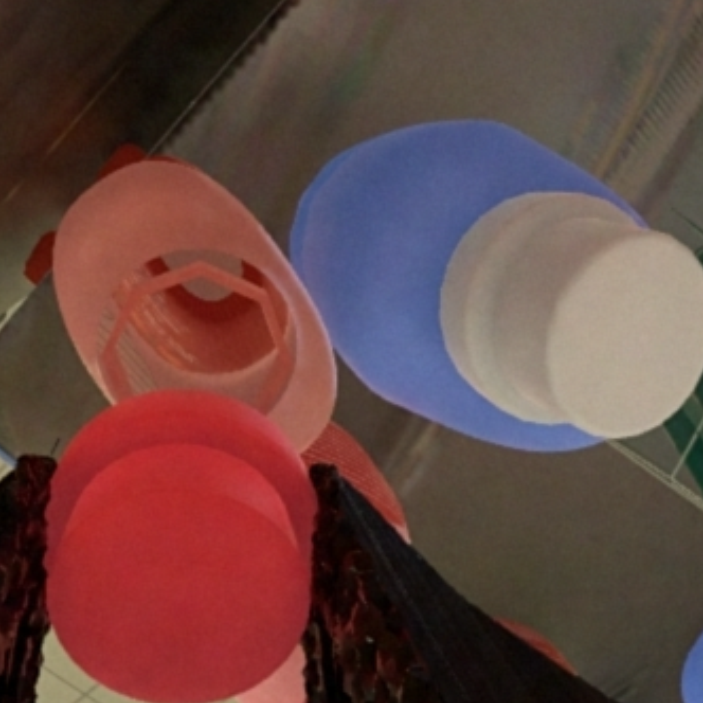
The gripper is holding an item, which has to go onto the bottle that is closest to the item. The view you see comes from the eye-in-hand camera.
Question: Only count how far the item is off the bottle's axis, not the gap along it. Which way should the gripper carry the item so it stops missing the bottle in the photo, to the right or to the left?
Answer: It should carry it to the right.
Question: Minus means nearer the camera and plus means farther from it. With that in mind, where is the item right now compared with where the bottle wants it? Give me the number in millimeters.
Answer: +16.7 mm
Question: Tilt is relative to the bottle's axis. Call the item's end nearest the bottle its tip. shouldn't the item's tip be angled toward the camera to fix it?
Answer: yes
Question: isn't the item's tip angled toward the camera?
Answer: no
